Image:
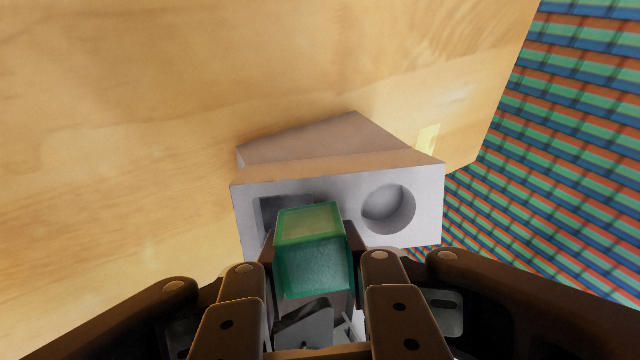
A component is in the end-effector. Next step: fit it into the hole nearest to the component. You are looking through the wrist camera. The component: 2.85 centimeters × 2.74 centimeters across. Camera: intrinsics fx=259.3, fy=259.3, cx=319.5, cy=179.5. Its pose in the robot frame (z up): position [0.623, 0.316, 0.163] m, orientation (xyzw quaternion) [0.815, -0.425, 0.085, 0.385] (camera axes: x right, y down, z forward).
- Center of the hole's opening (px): (285, 221)
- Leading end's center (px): (311, 228)
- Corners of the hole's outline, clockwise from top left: (251, 197), (312, 191), (318, 243), (260, 249)
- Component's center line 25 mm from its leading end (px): (314, 262)
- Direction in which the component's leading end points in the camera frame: [-0.07, -0.37, 0.93]
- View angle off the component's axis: 33 degrees
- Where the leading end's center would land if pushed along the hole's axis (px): (311, 225)
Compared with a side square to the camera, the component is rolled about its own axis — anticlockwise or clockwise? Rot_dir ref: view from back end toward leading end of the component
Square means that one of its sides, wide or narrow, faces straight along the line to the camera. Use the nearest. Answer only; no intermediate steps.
Anticlockwise
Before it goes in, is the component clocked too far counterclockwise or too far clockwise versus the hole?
counterclockwise
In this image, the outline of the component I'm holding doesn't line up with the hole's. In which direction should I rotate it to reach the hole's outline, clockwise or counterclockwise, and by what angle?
Clockwise, 4°.
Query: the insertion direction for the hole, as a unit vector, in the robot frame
[0.00, -0.52, -0.85]
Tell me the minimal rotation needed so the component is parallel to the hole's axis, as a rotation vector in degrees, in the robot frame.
[-3, 3, -2]
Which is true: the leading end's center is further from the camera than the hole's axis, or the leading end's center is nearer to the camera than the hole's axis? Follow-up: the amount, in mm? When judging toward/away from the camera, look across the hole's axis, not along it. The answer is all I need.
Further, 2.2 mm
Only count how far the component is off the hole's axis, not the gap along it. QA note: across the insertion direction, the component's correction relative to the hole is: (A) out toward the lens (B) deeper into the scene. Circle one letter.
A
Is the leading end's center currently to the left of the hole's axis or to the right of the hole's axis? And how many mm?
Right, 13.0 mm
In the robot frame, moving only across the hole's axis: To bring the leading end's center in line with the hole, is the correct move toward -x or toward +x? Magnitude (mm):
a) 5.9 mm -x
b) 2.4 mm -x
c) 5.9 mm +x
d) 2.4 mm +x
a
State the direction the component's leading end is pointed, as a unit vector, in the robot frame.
[0.07, -0.48, -0.88]
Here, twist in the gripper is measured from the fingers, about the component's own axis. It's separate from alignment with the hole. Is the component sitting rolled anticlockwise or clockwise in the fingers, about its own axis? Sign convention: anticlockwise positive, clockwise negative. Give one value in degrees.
+5
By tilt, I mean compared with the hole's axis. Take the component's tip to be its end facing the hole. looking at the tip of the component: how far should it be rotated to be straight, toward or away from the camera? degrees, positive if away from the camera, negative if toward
+5°
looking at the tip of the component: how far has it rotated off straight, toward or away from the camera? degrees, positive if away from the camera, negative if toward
-5°
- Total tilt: 5 degrees
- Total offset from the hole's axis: 13.2 mm
